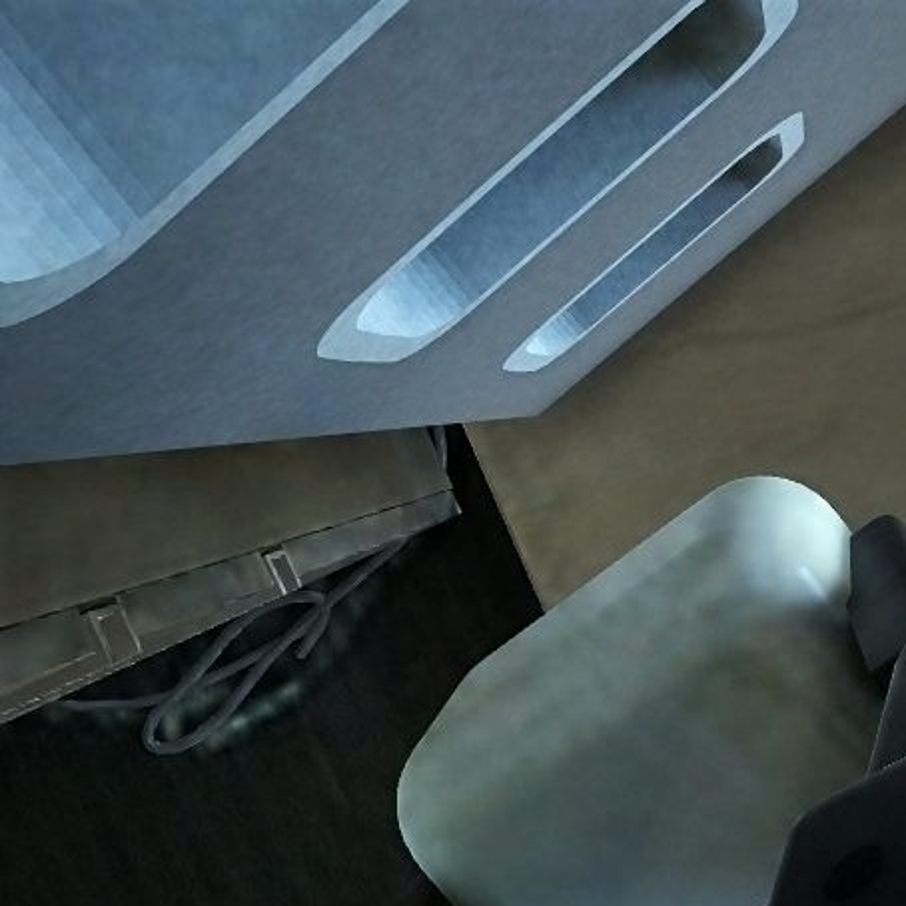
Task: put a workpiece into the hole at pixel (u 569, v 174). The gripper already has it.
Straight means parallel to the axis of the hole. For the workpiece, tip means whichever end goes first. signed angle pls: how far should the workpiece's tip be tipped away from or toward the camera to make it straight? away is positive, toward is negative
+8°
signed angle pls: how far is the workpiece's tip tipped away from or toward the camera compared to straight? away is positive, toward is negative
-8°
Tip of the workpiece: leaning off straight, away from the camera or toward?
Toward
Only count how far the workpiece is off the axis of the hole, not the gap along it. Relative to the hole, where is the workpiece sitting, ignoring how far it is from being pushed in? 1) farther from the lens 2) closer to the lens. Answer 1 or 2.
2
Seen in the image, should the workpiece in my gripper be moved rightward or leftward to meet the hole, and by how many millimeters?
Rightward, 25 mm
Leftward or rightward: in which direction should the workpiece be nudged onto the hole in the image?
Rightward
